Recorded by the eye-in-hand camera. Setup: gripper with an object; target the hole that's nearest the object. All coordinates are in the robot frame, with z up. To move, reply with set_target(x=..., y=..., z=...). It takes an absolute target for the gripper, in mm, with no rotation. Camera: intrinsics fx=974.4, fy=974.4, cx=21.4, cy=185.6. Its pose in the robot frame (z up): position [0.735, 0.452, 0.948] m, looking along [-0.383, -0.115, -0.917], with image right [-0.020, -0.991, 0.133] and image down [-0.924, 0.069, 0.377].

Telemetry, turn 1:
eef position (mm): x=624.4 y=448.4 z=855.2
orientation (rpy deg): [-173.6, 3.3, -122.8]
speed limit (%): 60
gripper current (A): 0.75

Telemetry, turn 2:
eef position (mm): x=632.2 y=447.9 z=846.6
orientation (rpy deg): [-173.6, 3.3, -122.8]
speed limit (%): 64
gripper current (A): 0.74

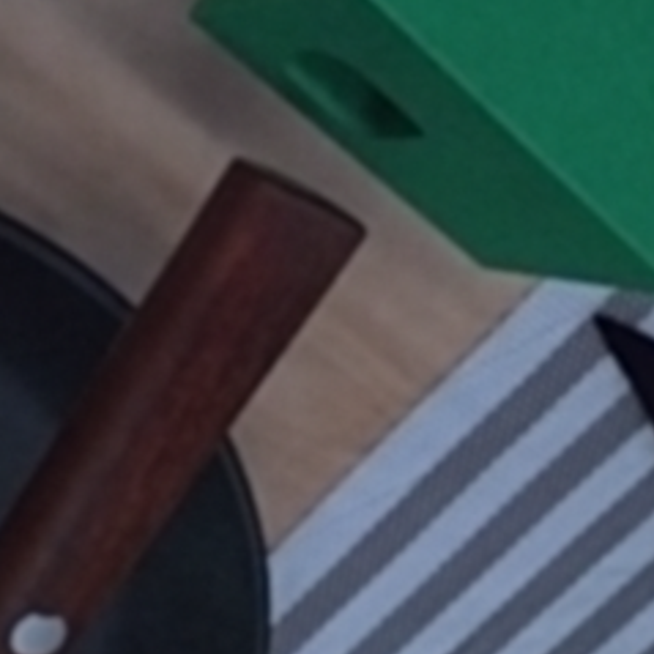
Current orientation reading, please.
[-173.6, 3.3, -122.8]
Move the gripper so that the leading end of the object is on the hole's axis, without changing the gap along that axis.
set_target(x=632.0, y=448.0, z=846.1)
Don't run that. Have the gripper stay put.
set_target(x=632.2, y=447.9, z=846.6)
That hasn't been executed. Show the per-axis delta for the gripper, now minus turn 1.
x=7.8 y=-0.5 z=-8.6
